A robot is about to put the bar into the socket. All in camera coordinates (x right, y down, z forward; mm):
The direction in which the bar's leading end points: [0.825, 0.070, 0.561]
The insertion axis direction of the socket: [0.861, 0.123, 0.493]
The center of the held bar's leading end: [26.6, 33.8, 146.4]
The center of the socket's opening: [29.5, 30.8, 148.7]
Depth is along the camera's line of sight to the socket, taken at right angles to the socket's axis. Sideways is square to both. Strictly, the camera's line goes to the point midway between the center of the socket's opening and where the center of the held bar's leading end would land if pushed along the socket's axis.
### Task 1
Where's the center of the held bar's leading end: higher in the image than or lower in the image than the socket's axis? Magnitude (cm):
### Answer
lower, 0.35 cm
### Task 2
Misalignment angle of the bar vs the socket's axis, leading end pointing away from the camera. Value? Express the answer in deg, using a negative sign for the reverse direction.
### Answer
+4
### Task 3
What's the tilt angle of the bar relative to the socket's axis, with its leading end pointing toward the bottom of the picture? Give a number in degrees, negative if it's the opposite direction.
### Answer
-4
